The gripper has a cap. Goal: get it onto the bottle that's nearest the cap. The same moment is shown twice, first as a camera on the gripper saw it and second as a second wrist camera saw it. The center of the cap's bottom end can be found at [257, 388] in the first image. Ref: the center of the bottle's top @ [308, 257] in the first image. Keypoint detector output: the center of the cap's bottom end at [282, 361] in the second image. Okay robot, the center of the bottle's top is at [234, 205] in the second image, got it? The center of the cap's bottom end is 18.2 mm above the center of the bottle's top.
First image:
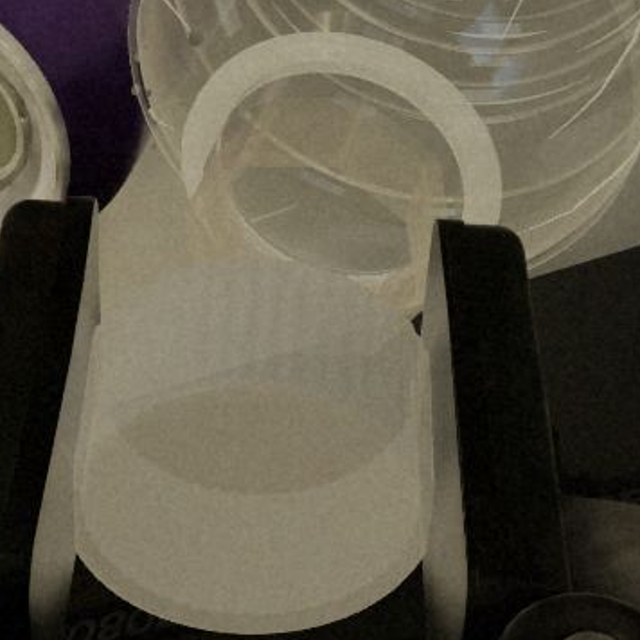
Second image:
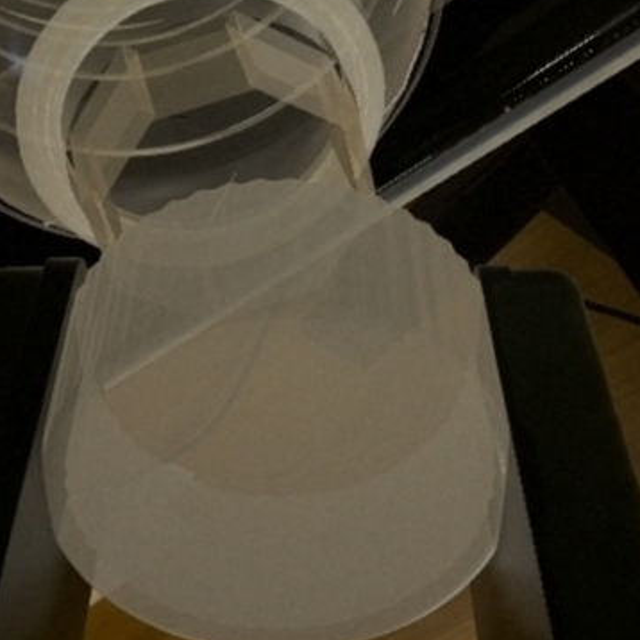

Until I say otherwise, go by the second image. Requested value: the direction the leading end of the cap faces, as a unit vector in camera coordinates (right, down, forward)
[-0.03, -0.57, 0.82]

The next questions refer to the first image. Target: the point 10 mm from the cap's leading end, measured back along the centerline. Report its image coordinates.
[251, 485]

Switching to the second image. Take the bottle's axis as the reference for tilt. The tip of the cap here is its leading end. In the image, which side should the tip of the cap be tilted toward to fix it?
Left

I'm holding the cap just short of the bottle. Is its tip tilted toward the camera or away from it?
Away from the camera.

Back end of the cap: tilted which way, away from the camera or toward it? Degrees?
Toward the camera, 8°

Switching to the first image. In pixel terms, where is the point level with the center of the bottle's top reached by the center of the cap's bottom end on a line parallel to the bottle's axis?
[311, 257]

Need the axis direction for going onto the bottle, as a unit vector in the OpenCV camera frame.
[0.20, -0.45, 0.87]

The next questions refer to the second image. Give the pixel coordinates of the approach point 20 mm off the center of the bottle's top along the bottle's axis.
[292, 378]

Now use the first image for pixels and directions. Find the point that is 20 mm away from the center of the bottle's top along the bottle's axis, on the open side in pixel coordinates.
[248, 403]

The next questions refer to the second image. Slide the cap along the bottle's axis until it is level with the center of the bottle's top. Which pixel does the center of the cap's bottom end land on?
[230, 206]

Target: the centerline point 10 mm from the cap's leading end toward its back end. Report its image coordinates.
[281, 464]

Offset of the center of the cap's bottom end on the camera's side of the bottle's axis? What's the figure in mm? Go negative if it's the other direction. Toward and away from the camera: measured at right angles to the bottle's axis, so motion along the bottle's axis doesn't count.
0.0

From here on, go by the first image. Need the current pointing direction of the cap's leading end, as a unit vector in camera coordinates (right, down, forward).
[-0.02, -0.54, 0.84]

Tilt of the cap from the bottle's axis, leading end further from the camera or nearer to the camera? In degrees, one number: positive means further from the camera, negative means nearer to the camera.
-1

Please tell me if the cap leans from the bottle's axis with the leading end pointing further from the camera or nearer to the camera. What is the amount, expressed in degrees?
Nearer, 1 degree
